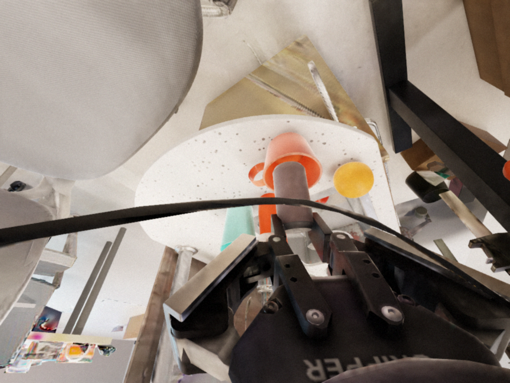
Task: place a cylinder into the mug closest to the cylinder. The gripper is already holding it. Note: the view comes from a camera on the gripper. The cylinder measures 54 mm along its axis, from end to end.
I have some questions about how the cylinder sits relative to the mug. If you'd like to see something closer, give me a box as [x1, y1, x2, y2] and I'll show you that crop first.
[160, 70, 340, 250]
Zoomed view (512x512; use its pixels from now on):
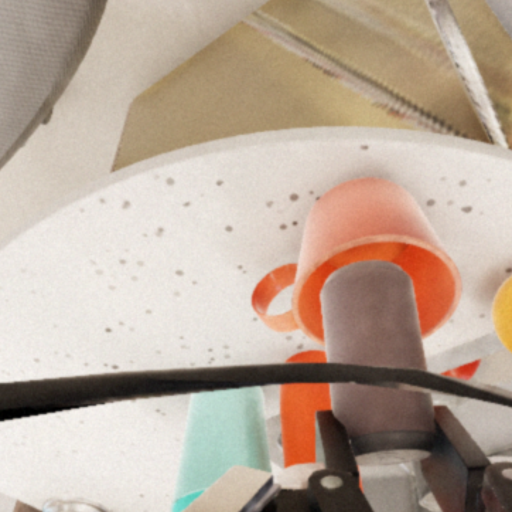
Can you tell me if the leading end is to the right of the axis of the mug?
No
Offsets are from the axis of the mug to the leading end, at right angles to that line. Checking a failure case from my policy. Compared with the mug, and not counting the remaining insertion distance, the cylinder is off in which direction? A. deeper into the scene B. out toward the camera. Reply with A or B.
B
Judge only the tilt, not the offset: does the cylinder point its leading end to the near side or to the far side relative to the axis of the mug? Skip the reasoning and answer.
Near side
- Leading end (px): [364, 278]
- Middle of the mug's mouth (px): [375, 301]
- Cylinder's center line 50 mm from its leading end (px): [386, 442]
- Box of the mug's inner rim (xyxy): [297, 241, 454, 351]
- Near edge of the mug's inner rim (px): [365, 243]
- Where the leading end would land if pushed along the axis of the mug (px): [359, 250]
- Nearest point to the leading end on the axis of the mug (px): [380, 329]
